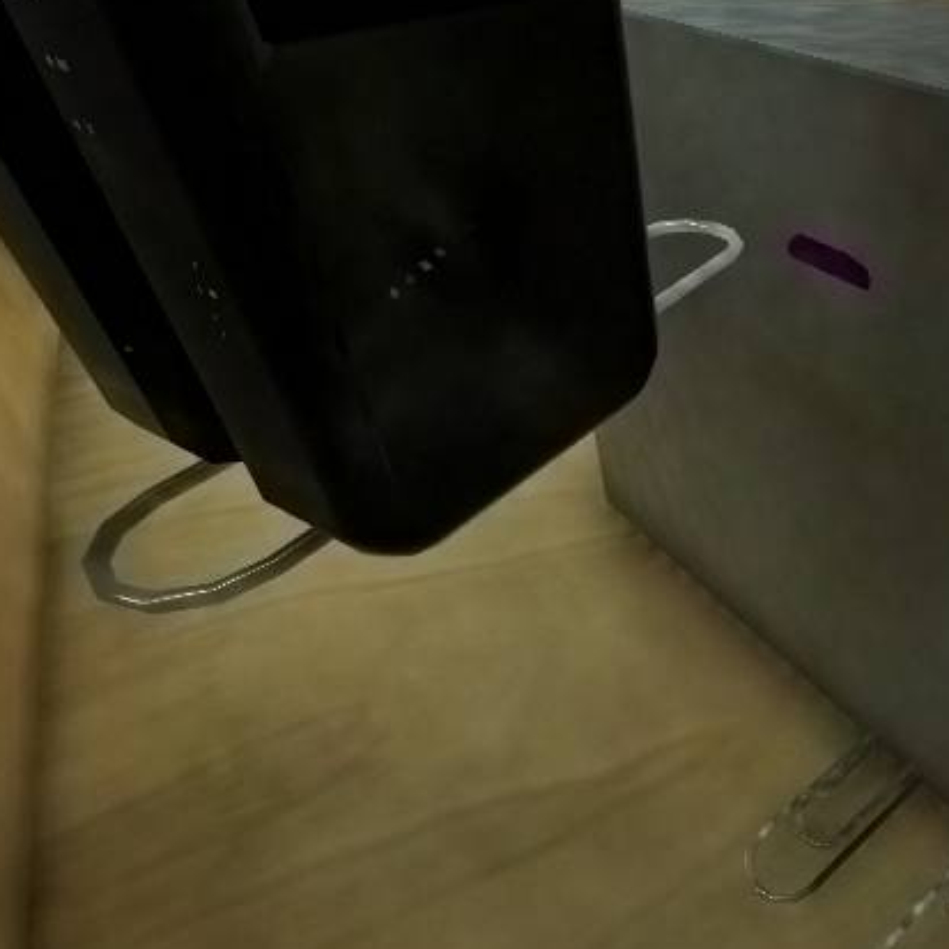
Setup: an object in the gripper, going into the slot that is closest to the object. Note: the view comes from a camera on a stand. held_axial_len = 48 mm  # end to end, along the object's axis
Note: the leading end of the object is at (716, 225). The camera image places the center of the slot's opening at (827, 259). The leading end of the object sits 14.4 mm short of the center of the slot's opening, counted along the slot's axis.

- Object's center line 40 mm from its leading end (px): (264, 493)
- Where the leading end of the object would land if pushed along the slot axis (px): (837, 187)
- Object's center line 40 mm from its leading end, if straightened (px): (160, 398)
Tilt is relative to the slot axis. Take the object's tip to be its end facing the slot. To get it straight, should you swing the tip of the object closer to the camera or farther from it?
closer
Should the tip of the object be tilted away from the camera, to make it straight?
No
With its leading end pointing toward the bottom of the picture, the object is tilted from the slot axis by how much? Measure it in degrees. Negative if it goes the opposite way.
-9.0
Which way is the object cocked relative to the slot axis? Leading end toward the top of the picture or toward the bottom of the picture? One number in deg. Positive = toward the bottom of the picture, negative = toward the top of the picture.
-9.0
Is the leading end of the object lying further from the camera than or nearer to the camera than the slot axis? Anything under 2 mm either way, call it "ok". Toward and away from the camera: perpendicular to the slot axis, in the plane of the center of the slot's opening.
Nearer
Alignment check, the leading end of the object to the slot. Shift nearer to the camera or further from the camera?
Further
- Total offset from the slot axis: 7.3 mm
